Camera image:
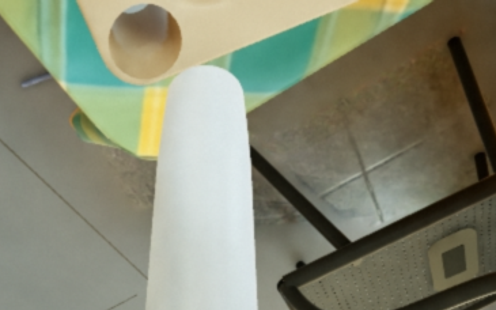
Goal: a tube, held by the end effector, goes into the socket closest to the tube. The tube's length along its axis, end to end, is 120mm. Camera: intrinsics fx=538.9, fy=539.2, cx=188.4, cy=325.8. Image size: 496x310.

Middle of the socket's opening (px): [145, 43]
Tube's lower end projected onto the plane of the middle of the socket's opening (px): [184, 40]
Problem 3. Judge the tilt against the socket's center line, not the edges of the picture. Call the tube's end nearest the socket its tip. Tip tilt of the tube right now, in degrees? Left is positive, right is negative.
-14°
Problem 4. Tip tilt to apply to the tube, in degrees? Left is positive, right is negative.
+14°
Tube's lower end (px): [205, 98]
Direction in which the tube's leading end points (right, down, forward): [0.03, -0.88, 0.47]
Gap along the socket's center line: 24 mm
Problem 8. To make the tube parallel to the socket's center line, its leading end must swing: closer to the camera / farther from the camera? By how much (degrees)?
5° farther
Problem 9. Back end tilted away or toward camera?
away
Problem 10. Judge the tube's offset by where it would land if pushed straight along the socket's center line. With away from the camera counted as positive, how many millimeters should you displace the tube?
-2 mm
